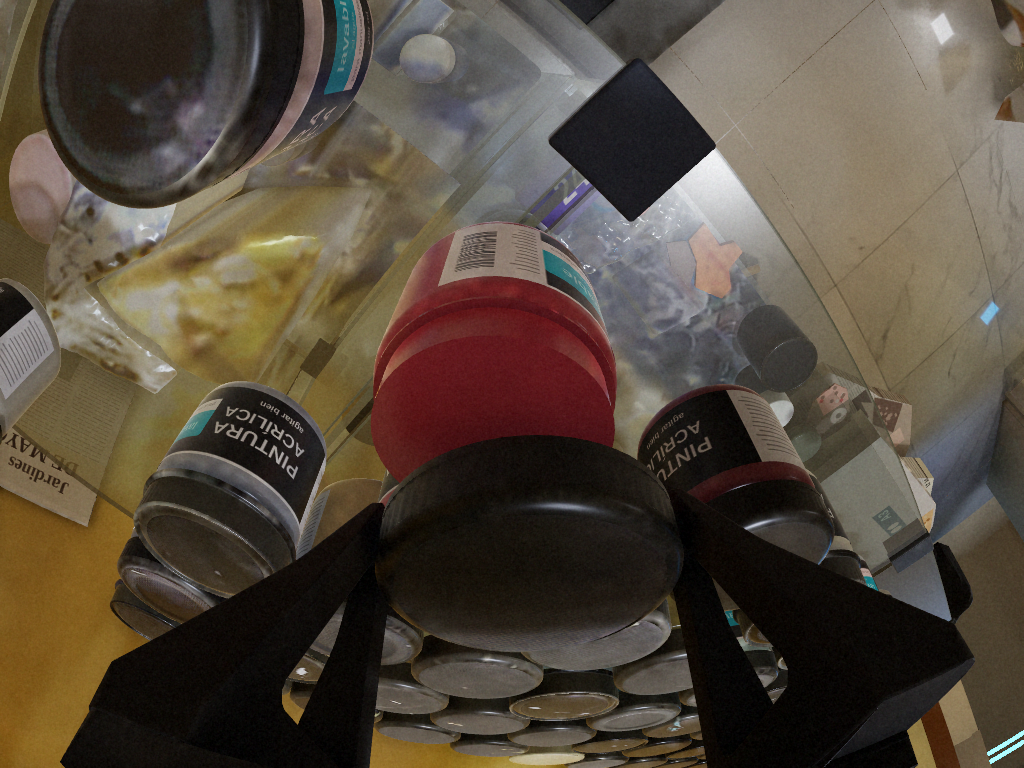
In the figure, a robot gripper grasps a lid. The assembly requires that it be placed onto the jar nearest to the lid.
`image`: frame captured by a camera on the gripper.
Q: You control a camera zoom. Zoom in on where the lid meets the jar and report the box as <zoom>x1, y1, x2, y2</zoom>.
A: <zoom>360, 200, 880, 720</zoom>
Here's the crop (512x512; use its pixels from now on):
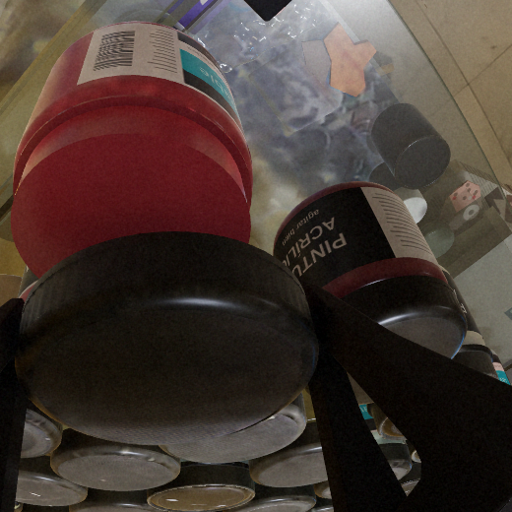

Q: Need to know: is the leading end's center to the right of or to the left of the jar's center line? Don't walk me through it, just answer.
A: right

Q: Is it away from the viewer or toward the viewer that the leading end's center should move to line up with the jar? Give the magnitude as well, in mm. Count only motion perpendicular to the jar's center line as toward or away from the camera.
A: 13.3 mm toward

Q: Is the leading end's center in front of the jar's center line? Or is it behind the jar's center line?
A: behind

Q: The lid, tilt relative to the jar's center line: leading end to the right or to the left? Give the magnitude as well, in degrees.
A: 1° left

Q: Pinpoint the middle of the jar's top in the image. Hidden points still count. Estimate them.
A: (129, 238)

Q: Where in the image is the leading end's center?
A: (165, 337)

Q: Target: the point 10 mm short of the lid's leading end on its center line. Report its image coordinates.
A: (167, 372)

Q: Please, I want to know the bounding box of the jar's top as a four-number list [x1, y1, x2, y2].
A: [10, 133, 251, 312]

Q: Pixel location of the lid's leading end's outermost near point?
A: (171, 231)

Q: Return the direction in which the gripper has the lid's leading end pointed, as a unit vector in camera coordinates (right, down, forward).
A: [-0.02, -0.59, 0.81]

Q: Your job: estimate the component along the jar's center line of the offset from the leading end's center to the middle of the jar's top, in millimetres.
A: 21.0

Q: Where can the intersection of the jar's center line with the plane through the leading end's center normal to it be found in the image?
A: (126, 302)

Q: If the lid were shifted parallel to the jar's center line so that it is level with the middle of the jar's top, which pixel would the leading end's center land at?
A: (164, 274)

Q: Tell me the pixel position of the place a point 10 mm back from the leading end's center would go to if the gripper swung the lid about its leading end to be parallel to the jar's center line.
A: (166, 372)

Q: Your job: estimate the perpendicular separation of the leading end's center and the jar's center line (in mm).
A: 16.1
